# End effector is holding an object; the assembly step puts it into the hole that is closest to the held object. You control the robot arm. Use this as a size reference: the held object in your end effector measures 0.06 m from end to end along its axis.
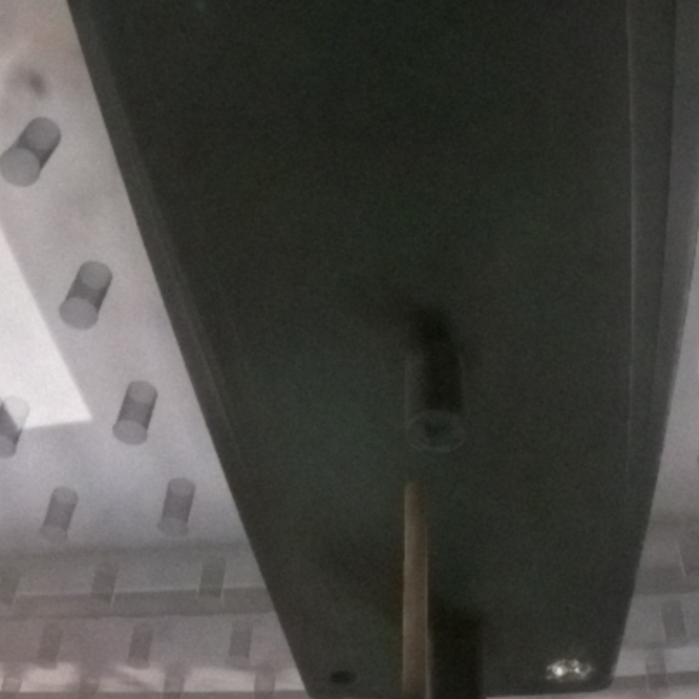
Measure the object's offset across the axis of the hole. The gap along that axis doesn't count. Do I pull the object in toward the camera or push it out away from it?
Push it out away from the camera, 4.0 mm.
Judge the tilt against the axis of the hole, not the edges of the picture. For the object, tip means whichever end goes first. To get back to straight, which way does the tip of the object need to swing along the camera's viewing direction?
Away from the camera
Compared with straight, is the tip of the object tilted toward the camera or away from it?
The tip is tilted 5° toward the camera.
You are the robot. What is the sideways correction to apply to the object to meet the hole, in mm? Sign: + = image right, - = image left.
+2.5 mm
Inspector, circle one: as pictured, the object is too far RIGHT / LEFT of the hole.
Left
